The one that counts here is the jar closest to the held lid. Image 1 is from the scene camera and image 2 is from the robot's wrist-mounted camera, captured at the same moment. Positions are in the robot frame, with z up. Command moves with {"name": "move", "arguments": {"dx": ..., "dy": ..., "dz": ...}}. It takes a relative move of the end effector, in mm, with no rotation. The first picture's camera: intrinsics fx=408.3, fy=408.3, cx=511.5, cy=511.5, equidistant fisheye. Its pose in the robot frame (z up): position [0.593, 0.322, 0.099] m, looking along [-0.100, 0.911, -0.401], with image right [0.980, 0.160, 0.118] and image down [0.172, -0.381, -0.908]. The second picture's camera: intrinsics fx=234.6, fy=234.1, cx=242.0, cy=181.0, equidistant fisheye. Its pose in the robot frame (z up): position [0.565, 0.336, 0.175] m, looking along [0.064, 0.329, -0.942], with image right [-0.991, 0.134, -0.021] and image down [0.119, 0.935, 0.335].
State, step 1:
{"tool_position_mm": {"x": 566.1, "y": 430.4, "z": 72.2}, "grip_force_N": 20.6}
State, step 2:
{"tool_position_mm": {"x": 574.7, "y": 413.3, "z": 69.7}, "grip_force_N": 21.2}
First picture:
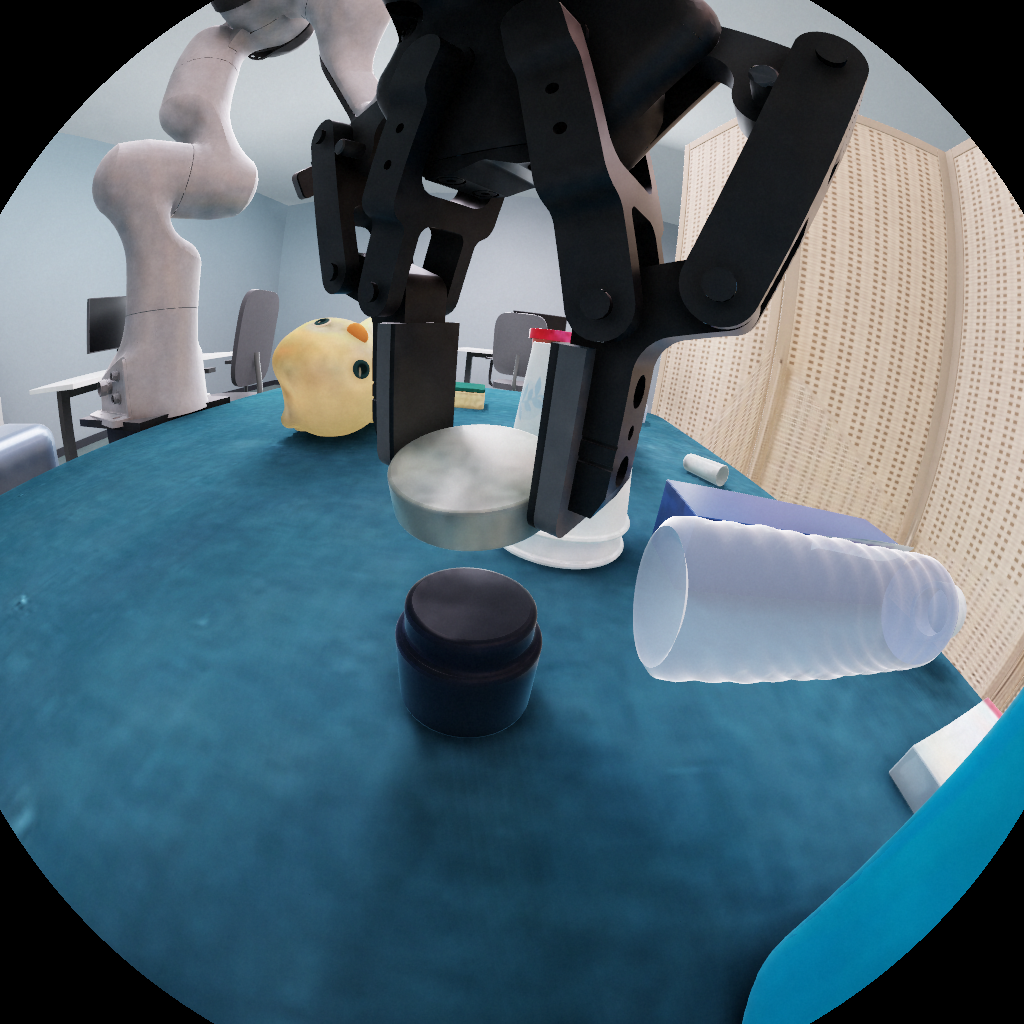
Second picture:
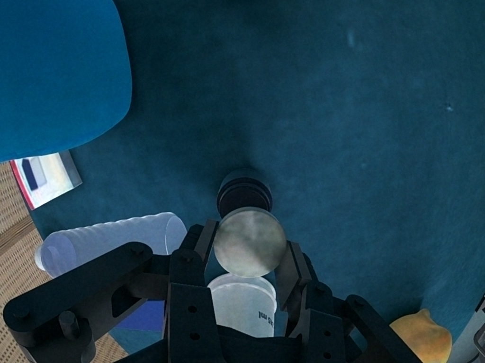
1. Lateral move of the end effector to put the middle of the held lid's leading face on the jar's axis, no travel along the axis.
{"name": "move", "arguments": {"dx": 2.5, "dy": -6.1, "dz": 0.0}}
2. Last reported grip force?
21.2 N
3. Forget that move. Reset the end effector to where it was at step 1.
{"name": "move", "arguments": {"dx": -8.6, "dy": 17.1, "dz": 2.5}}
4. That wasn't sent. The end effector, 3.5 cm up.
{"name": "move", "arguments": {"dx": 0.0, "dy": 0.0, "dz": 35.0}}
